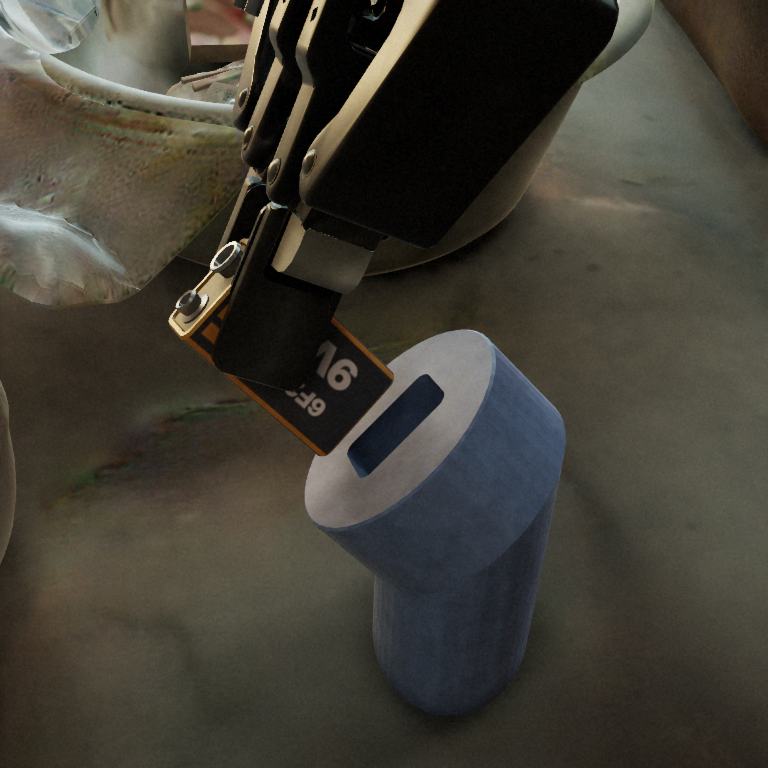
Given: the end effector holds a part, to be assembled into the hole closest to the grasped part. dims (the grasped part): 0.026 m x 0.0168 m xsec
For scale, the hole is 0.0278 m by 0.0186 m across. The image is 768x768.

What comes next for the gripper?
Swing the part's rear end 6 degrees away from the camera, pivoting on its leading end. Turn it 7 degrees clockwise, as seen from its rear end. Shift the part 0.0044 m up in the image and 0.0050 m towards the camera. Then slide it straight in.
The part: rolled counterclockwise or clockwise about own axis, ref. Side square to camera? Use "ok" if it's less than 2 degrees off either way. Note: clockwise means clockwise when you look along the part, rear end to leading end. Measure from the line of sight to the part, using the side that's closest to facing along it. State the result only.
ok
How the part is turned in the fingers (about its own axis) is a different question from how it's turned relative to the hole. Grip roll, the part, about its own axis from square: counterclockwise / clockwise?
Counterclockwise
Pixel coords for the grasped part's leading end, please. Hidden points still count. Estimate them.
(348, 407)
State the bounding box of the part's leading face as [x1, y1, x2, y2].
[300, 357, 399, 461]
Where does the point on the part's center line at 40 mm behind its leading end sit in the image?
(229, 300)
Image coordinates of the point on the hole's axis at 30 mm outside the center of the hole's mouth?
(306, 342)
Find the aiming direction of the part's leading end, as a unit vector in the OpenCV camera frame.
[0.63, 0.60, 0.50]
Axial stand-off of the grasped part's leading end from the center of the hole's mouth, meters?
0.0094 m
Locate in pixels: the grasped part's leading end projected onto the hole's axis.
(367, 399)
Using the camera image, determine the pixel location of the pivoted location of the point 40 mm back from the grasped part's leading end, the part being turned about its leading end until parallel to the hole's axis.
(226, 296)
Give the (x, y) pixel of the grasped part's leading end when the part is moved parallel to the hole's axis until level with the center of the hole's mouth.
(375, 432)
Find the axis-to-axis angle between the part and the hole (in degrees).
6 degrees
